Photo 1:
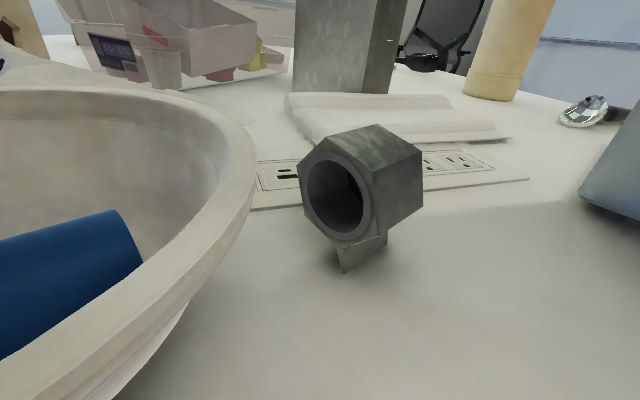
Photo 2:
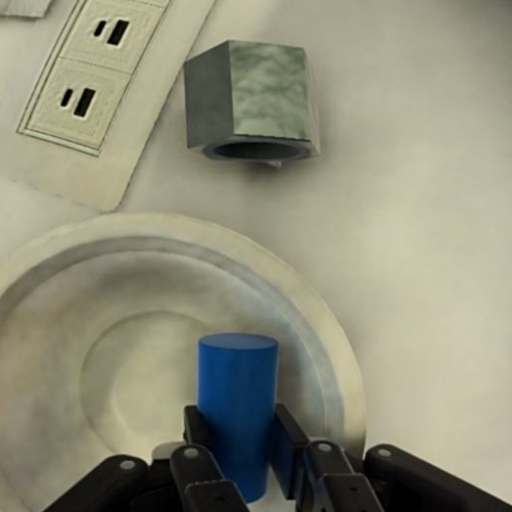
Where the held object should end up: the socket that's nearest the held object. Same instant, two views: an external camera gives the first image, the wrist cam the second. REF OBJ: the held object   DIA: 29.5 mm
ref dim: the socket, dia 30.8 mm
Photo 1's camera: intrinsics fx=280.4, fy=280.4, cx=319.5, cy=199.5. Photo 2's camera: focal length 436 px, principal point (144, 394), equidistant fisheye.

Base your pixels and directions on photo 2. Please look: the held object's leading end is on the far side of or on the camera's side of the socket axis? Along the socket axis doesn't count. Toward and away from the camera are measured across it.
camera's side
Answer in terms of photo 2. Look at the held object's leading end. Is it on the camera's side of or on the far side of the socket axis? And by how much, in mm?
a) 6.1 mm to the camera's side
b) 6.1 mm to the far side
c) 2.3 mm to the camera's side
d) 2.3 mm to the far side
c
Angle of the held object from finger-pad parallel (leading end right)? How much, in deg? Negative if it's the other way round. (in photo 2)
0
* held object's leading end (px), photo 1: (136, 260)
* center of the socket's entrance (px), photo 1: (332, 197)
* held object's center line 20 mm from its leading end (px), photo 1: (32, 301)
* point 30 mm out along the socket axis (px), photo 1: (270, 225)
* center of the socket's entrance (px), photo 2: (256, 151)
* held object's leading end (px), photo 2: (238, 340)
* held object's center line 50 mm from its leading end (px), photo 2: (233, 464)
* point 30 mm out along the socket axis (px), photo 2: (258, 234)
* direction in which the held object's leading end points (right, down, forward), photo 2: [-0.03, -0.95, -0.33]
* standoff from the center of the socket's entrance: 67.8 mm
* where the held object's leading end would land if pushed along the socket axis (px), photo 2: (237, 149)
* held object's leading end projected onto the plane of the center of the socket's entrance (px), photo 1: (321, 186)
